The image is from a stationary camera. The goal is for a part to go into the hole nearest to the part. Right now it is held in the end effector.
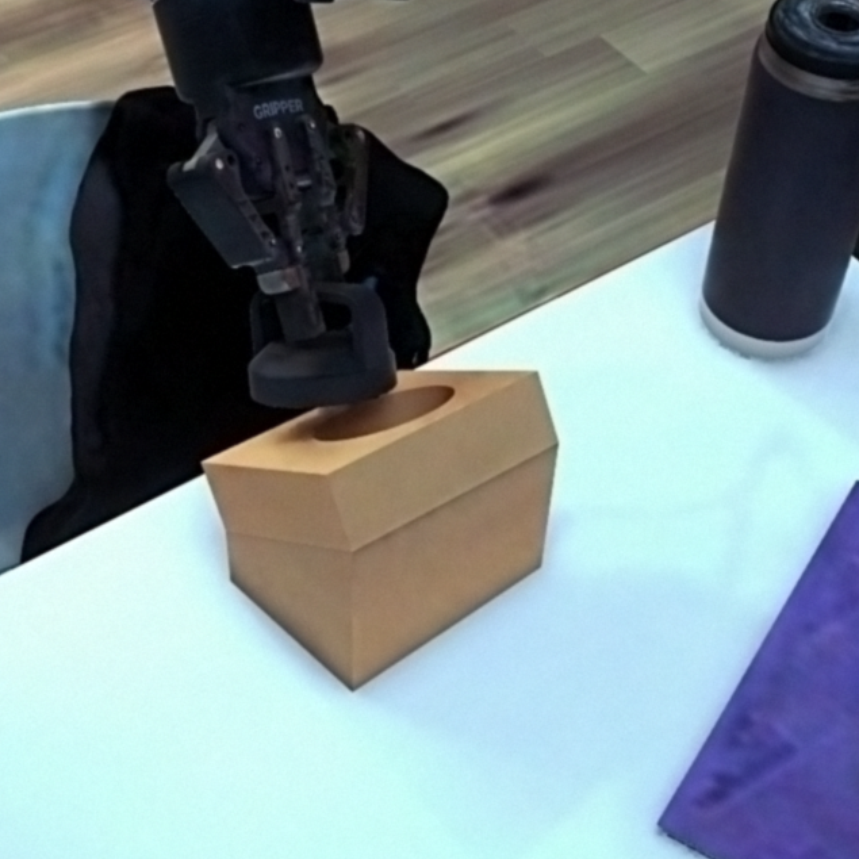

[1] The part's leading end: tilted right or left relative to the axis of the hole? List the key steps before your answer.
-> Leading end at (324, 388)
50 mm back along its center line: (314, 293)
If it were straight, that would be at (293, 296)
The difference has a component of 21.3 px right
At about 1.98 px/mm, that's 21.3 / 1.98 = 10.8 mm
Its rear end leans asin(10.8 / 50) = 12° that way, so its leading end points left
Final answer: Left
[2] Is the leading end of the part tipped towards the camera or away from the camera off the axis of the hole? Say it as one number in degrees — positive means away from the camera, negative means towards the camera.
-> +3
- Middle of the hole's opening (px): (383, 412)
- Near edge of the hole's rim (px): (390, 428)
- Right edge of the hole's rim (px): (454, 389)
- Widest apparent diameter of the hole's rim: 149 px
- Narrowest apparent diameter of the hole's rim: 33 px
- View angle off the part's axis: 76 deg
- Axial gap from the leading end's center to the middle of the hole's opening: 18.2 mm
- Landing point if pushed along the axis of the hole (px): (335, 421)
